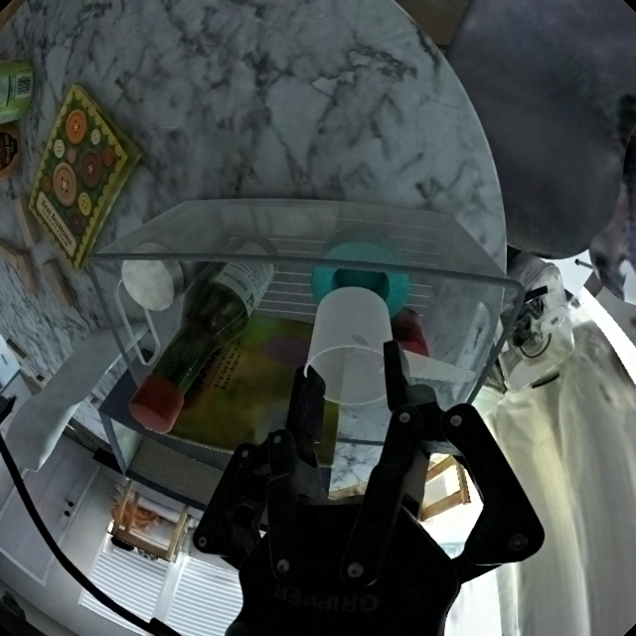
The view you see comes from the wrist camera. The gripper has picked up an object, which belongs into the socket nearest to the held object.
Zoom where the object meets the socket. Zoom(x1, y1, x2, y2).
zoom(230, 210, 470, 450)
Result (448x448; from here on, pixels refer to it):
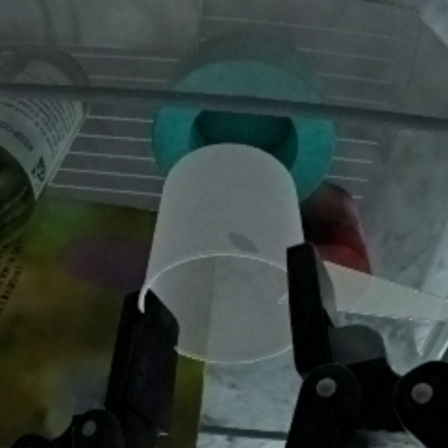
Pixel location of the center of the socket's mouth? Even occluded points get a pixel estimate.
[243, 145]
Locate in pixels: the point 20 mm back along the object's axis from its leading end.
[228, 239]
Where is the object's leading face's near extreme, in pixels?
[232, 141]
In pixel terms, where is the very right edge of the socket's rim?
[298, 149]
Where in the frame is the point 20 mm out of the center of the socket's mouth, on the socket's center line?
[242, 170]
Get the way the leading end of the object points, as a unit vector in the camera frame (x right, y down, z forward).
[0.11, -0.64, 0.76]
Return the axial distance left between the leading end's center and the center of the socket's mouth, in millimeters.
57.6
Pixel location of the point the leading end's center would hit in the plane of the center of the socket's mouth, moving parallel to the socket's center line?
[235, 117]
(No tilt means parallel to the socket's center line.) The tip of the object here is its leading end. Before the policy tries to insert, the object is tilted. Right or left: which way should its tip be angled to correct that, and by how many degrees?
Right, 1.7 degrees
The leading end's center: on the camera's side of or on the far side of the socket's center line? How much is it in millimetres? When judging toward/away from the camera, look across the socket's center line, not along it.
13.3 mm to the camera's side
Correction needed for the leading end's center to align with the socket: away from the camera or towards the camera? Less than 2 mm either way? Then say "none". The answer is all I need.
away
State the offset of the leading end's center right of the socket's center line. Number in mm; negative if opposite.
-3.8
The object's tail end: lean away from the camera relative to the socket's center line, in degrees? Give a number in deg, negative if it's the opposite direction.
4.3
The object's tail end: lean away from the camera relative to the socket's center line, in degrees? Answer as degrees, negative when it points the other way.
4.3
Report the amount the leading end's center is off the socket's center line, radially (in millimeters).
13.8
